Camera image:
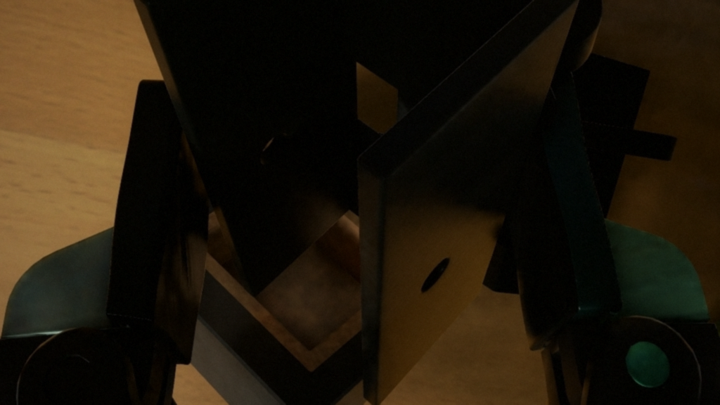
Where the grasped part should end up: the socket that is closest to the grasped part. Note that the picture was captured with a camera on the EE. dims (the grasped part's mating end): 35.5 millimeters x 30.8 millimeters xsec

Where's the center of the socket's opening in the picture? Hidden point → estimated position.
(303, 254)

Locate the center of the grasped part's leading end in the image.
(361, 291)

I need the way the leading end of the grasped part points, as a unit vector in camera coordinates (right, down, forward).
[0.02, 0.52, 0.85]

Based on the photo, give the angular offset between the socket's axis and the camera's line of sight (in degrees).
38

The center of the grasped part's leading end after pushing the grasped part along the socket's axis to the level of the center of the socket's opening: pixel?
(351, 318)

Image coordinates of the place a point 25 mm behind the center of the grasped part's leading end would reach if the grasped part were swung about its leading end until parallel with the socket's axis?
(390, 210)

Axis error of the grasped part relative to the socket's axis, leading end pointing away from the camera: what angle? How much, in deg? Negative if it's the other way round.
+13

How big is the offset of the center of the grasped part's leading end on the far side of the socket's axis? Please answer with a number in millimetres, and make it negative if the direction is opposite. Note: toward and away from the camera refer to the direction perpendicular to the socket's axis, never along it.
-12.5

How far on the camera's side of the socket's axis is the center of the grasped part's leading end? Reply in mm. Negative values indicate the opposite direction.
+12.5

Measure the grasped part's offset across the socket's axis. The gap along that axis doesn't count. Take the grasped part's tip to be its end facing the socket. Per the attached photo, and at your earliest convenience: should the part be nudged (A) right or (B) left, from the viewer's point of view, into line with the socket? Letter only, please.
B

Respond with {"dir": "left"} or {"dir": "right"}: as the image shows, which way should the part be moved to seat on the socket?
{"dir": "left"}

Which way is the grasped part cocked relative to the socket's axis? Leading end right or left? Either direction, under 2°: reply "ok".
right

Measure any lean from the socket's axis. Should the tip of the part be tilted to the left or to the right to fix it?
The tip should be tilted to the left.
